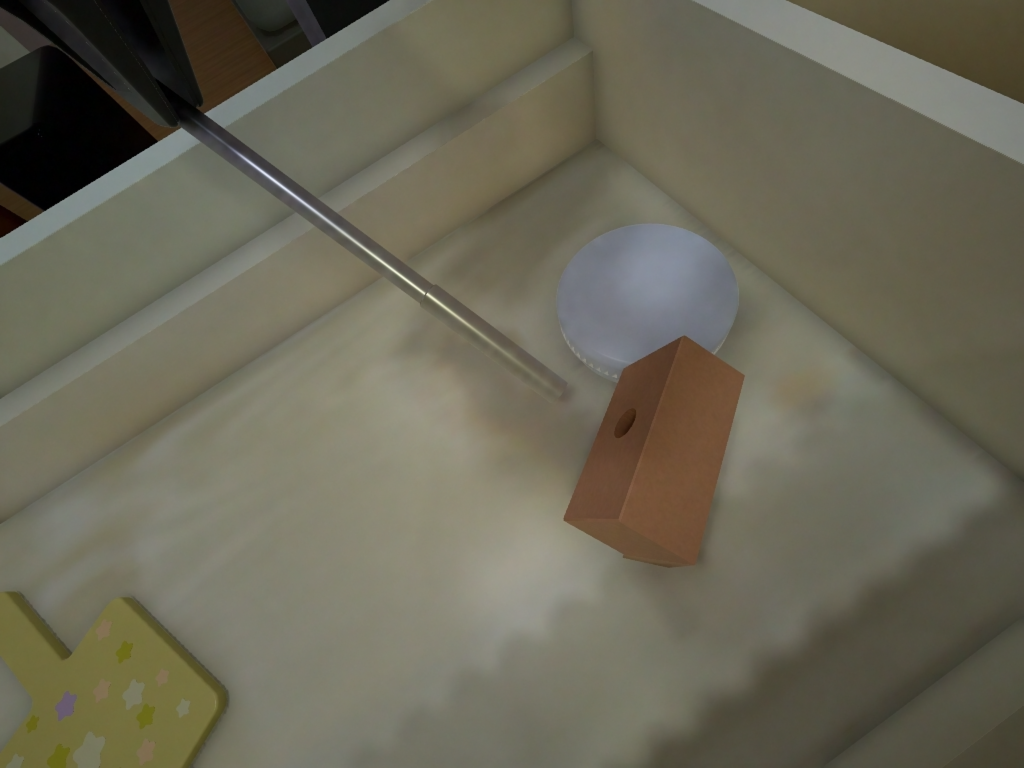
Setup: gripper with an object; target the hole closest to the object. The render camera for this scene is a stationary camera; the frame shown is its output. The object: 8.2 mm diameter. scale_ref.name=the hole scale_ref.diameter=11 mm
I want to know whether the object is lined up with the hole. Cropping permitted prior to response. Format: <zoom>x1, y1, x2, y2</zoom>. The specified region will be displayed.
<zoom>420, 290, 690, 560</zoom>
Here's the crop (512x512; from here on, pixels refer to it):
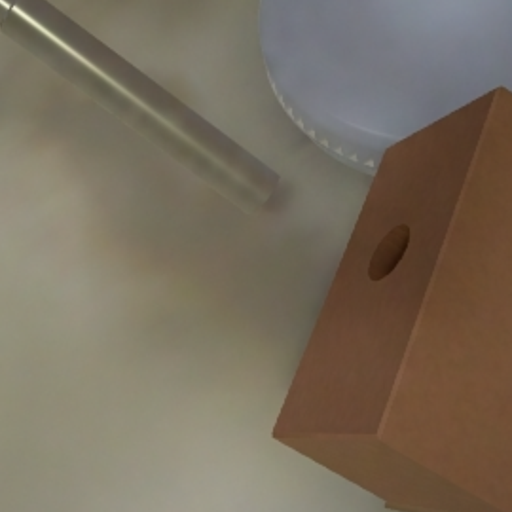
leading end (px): (264, 194)
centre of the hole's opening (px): (388, 252)
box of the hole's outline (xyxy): [368, 224, 410, 281]
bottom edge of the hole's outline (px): (371, 280)
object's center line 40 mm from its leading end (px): (65, 47)
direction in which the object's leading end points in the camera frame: [0.80, 0.59, 0.10]
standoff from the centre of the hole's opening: 24 mm
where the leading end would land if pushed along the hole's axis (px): (384, 268)
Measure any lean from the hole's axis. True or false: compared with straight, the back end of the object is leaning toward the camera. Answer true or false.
false
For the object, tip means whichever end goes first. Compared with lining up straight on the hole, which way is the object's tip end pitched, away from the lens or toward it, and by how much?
Toward the lens, 3°
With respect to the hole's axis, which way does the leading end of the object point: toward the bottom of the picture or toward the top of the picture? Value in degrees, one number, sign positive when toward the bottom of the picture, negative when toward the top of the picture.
5
